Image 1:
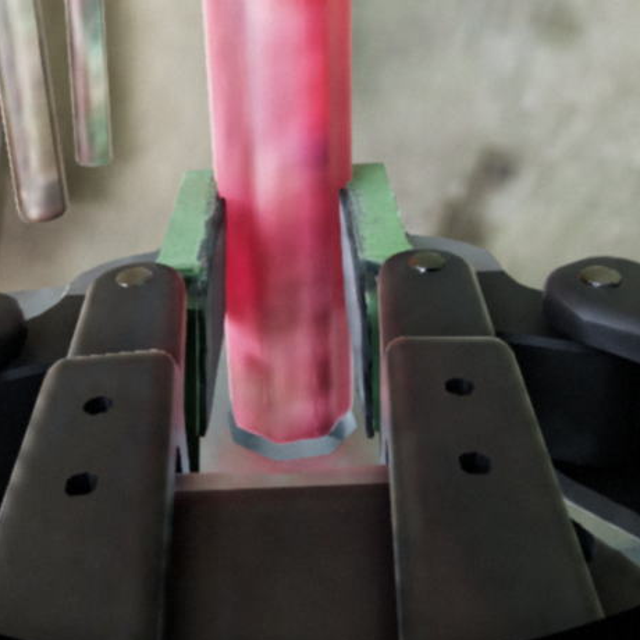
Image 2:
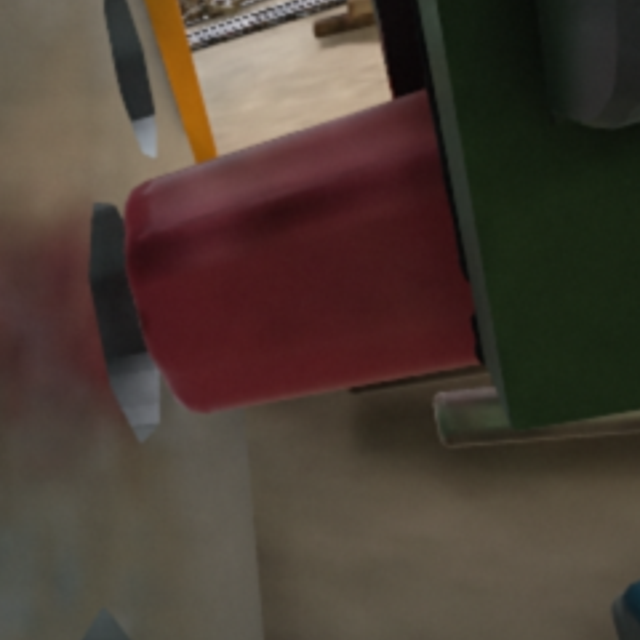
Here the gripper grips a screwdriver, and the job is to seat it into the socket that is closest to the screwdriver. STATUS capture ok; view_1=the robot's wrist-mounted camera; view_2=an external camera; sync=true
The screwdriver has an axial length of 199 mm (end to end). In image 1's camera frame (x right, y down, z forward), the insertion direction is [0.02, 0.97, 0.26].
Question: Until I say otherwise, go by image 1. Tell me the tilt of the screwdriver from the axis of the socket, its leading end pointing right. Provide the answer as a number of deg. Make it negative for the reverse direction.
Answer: +1
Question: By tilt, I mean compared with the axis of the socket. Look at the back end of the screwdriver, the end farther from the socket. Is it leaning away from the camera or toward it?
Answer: Toward it
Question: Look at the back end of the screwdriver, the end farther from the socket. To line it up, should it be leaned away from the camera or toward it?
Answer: Away
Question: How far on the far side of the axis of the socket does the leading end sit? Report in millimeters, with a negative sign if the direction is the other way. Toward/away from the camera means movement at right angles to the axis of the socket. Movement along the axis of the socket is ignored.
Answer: -1.6
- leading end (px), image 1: (291, 409)
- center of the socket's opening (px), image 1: (291, 418)
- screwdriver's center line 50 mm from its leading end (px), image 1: (279, 163)
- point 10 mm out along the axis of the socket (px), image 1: (290, 373)
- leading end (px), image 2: (154, 302)
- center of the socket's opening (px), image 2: (127, 319)
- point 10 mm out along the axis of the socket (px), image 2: (230, 300)
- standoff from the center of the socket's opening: 3.1 mm
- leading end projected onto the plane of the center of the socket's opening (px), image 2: (123, 307)
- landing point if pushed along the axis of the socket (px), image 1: (291, 423)
